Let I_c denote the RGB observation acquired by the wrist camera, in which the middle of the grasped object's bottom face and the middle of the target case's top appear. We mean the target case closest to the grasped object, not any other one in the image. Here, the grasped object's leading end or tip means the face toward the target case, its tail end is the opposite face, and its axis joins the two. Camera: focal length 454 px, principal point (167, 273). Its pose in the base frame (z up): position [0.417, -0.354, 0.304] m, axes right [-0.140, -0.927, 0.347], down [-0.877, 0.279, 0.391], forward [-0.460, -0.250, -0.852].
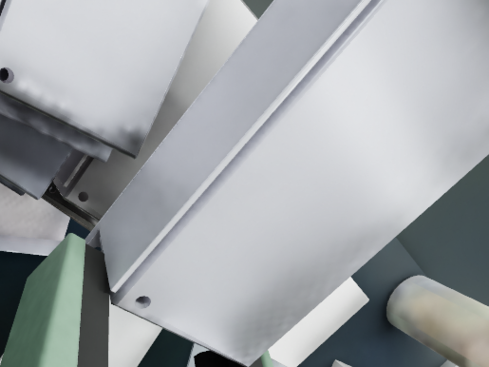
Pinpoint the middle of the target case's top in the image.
(183, 128)
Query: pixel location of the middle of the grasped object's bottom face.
(265, 153)
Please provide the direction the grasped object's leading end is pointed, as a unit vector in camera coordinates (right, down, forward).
[-0.21, -0.60, 0.78]
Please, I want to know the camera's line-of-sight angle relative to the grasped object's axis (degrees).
33°
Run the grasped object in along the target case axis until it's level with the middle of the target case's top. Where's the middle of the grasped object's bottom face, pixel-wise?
(183, 127)
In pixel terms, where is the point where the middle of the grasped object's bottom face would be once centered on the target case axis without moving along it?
(266, 154)
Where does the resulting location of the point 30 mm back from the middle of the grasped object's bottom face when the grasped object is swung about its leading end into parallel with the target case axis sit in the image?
(336, 175)
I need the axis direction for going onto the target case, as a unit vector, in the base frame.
[0.00, 0.00, -1.00]
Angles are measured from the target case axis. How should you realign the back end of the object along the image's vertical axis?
Tilt it up
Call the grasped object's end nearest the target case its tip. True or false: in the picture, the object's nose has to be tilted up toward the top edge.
False
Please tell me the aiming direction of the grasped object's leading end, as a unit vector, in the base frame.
[0.20, -0.16, -0.97]
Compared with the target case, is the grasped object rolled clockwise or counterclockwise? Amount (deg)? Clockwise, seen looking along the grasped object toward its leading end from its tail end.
counterclockwise, 2°
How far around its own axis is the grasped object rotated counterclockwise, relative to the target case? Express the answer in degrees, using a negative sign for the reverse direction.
2
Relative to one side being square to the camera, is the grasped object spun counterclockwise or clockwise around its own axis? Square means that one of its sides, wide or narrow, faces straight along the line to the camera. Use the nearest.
counterclockwise
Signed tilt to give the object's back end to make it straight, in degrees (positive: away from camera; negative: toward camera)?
+4°
